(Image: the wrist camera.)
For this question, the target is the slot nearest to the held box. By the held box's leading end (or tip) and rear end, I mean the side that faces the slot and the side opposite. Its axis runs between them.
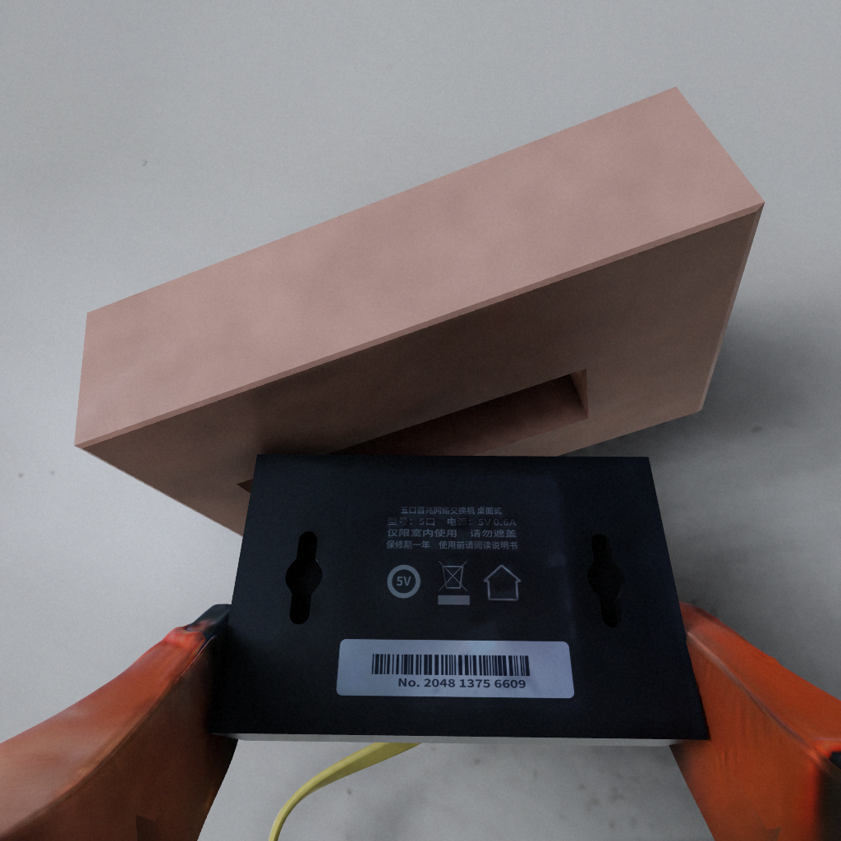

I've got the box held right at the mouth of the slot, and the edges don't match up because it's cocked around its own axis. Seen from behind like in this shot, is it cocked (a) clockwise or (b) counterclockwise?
a
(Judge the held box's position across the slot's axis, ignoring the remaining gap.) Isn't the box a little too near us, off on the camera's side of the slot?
Yes
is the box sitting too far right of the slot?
yes
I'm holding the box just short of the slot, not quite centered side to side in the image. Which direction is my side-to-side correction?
Leftward.
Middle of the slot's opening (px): (418,450)
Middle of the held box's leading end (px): (450,479)
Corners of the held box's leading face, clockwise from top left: (257,454), (648,456), (618,500), (280,498)
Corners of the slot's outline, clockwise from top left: (236,484), (586,368), (588,418), (283,516)
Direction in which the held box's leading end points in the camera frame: [0.01, -0.86, 0.52]
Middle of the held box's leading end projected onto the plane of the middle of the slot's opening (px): (439,438)
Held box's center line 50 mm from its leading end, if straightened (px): (514,720)
